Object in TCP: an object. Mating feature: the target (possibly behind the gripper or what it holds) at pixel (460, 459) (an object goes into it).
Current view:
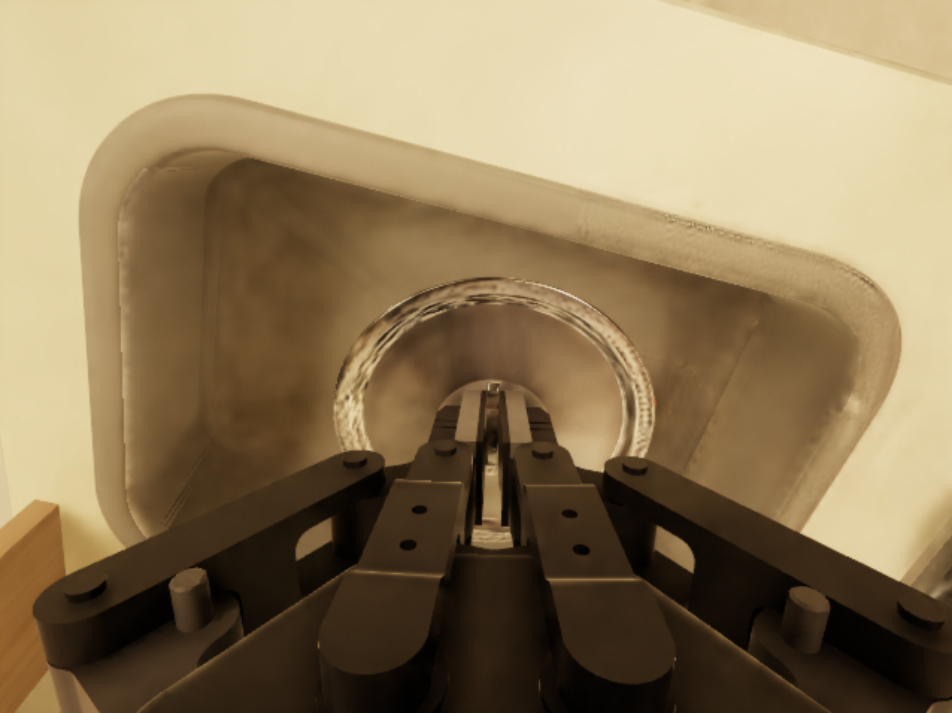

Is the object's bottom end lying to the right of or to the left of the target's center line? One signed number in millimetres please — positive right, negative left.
+9.8

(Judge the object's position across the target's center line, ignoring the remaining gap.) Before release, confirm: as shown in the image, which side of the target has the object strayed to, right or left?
Right

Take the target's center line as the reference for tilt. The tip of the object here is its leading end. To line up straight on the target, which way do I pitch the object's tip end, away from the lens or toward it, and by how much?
Away from the lens, 3.8°

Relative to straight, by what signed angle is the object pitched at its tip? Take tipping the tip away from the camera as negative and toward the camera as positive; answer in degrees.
+3.8°

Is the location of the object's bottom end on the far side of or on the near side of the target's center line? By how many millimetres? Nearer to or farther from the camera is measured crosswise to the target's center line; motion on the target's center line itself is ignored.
near side, 18.0 mm

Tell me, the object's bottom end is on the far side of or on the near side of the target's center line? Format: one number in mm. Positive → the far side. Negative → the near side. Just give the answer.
-18.0

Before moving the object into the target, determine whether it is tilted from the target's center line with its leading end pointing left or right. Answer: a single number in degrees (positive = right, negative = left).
-0.2

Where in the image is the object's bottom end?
(492, 422)

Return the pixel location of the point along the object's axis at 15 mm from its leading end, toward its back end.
(492, 452)

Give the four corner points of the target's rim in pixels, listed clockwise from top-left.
(106, 110), (909, 321), (682, 678), (121, 562)

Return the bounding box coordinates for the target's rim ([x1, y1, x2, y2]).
[106, 110, 909, 678]

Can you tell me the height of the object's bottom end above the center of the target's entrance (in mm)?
4.9 mm

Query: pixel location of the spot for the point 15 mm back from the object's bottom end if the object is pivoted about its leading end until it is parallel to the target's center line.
(492, 449)

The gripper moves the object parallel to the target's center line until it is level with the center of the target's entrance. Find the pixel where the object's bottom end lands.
(492, 414)

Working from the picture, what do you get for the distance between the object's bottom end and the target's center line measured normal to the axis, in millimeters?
20.5 mm

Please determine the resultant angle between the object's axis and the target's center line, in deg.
3.8 degrees
